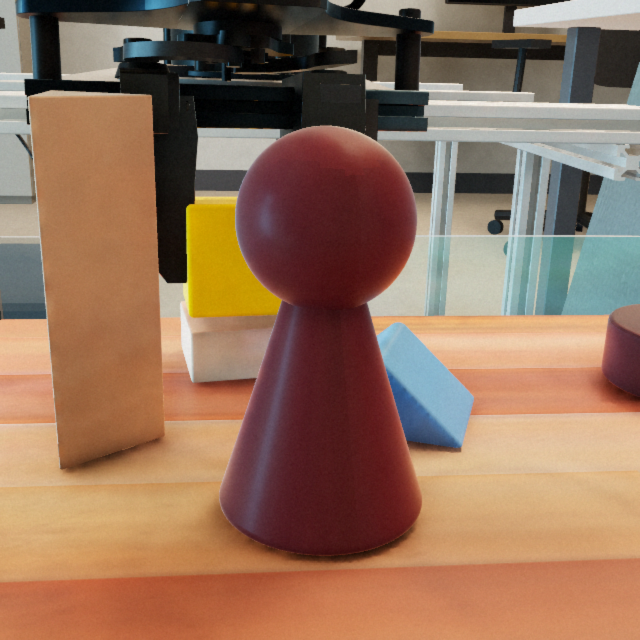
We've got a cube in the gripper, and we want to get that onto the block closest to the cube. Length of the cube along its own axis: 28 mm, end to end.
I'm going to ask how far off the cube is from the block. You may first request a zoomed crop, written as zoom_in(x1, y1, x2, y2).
zoom_in(120, 170, 380, 430)
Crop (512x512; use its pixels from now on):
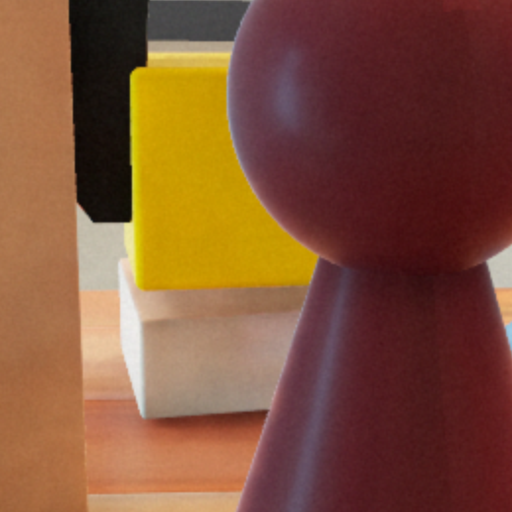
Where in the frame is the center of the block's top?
(229, 281)
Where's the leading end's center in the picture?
(234, 267)
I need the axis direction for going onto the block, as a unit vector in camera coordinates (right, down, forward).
[-0.03, 0.95, 0.31]
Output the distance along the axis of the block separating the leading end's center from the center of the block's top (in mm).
3.6
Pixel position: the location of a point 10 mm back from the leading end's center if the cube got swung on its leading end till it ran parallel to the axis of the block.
(233, 196)
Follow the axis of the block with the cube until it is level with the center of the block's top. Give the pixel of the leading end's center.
(234, 292)
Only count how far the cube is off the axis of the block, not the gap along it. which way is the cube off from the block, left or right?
right
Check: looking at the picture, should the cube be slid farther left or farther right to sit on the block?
Farther left
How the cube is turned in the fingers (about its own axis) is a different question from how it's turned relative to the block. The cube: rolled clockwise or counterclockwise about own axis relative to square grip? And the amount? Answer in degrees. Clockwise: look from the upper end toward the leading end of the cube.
2° clockwise
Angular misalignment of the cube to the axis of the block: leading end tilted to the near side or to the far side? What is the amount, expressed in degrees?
6° to the near side
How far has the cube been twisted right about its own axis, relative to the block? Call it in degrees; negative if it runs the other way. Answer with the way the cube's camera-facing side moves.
-3
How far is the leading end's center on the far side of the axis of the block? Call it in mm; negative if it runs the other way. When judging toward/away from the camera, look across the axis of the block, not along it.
-4.9
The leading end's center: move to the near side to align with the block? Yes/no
No
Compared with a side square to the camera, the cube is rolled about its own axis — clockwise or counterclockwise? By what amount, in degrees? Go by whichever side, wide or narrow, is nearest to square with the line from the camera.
7° counterclockwise
